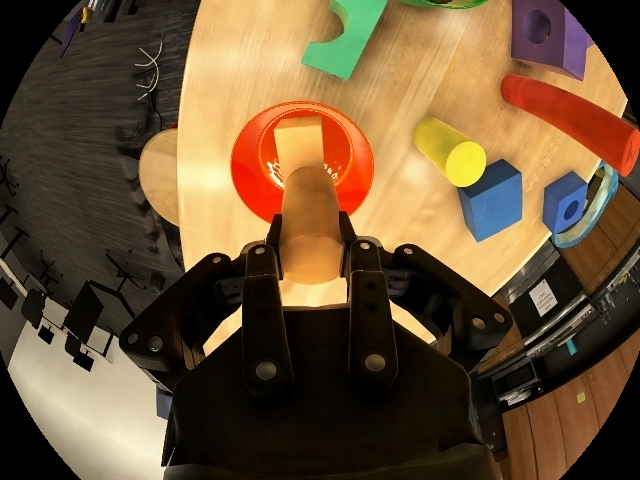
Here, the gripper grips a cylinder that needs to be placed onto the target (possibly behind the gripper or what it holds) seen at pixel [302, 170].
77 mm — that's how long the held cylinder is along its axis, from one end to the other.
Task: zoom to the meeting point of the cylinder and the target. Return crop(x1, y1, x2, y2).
crop(220, 90, 460, 330)
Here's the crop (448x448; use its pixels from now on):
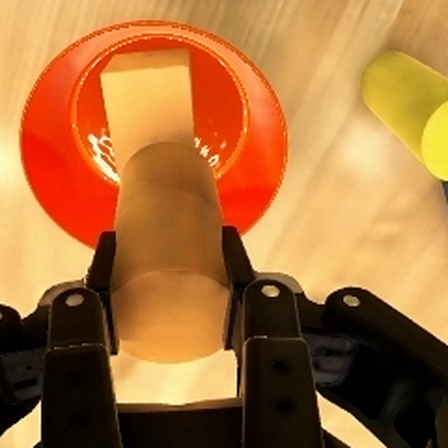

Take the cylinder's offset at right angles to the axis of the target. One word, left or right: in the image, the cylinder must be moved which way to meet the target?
left

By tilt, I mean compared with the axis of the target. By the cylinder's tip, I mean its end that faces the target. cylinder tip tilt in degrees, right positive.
-4

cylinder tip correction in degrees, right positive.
4

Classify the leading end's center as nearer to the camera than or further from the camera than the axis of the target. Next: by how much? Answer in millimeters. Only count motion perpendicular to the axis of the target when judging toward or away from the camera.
3.0 mm further

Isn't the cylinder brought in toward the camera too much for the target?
No

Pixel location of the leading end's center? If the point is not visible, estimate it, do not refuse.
x=167, y=183

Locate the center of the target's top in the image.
x=153, y=150

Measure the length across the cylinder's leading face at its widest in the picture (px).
93

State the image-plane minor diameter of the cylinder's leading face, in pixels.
81

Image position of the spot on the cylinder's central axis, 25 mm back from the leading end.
x=169, y=216

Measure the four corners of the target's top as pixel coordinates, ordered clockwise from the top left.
x=99, y=74, x=189, y=65, x=200, y=217, x=125, y=222

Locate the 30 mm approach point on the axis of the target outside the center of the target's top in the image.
x=147, y=182

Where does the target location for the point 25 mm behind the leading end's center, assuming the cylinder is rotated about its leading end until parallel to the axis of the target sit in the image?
x=164, y=217

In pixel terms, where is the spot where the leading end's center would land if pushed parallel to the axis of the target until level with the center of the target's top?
x=170, y=158

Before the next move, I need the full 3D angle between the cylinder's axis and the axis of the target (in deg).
4
